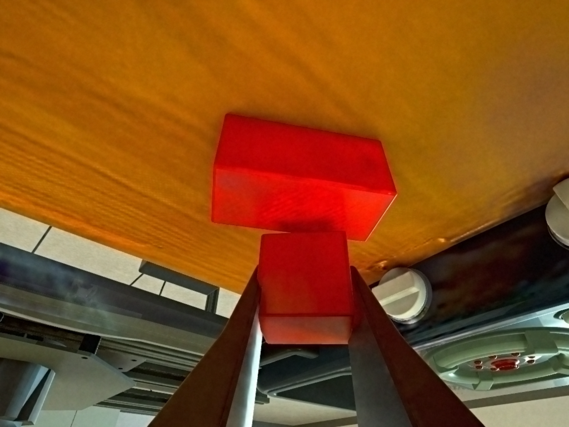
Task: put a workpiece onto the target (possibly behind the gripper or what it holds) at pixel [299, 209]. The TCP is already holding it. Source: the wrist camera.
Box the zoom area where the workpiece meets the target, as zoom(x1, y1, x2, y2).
zoom(130, 100, 450, 420)
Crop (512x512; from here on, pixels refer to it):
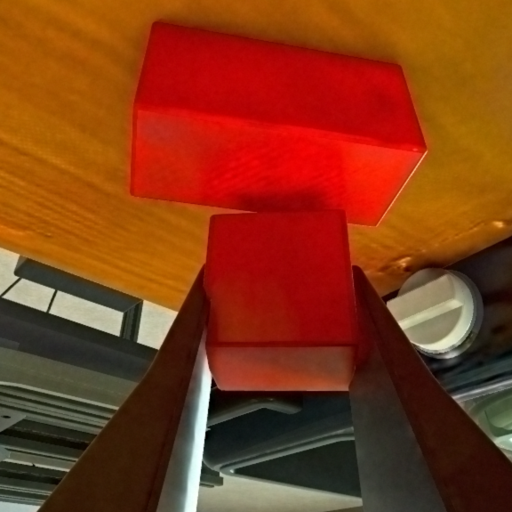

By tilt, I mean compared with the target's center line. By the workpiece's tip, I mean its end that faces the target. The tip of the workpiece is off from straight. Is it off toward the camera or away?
toward

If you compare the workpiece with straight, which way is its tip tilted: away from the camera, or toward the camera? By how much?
Toward the camera, 3.1 degrees

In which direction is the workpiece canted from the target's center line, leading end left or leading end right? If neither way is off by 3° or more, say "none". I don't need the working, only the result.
none

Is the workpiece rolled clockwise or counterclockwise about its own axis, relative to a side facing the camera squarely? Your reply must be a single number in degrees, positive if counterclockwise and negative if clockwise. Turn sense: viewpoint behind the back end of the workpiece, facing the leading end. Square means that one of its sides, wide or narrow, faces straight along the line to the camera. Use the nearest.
3.0

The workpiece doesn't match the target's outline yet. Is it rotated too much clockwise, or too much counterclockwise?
It's rotated too much counterclockwise.

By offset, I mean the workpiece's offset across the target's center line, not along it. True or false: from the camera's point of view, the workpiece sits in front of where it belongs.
False

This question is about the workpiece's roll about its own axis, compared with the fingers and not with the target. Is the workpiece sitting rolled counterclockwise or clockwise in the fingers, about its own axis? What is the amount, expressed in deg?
counterclockwise, 6.2°

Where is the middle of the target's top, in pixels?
(271, 175)

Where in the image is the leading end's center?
(280, 244)

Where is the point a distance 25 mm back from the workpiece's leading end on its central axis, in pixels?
(281, 349)

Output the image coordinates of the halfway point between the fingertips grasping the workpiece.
(275, 270)

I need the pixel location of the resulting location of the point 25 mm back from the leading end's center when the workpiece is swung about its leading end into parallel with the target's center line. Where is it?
(284, 346)

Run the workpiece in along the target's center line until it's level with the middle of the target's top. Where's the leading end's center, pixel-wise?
(279, 224)

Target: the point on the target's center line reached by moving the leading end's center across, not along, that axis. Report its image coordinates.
(271, 196)
